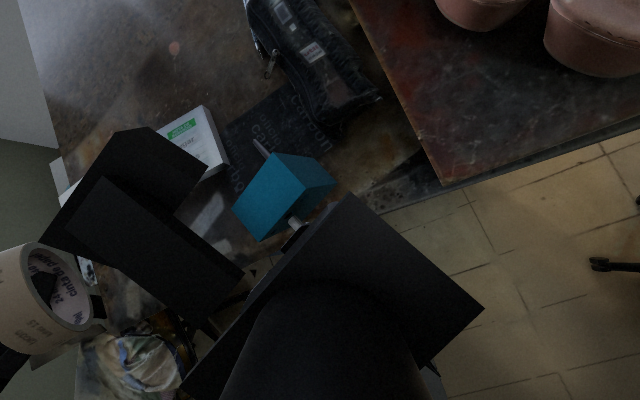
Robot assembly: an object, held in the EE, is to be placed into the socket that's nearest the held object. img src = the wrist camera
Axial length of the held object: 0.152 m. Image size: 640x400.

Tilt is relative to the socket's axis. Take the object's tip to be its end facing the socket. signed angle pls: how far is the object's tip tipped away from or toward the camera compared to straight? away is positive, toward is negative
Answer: +11.9°
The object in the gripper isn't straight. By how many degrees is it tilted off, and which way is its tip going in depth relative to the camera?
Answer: 11.9°, tip away from the camera
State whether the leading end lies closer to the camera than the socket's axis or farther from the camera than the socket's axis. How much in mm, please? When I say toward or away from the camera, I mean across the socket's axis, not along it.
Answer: Hard to tell from this view: probably between 12 mm closer and 5 mm farther. A closer look or another angle would help.
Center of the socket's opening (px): (288, 215)
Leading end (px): (292, 219)
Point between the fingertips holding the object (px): (324, 251)
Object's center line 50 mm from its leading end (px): (330, 260)
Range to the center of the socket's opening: 19.7 cm
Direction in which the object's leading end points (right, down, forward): [-0.68, -0.64, 0.37]
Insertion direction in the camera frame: [-0.67, -0.72, 0.18]
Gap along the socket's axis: 5 mm
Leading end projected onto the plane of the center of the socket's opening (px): (288, 215)
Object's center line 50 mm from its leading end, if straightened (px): (329, 261)
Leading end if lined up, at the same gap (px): (292, 219)
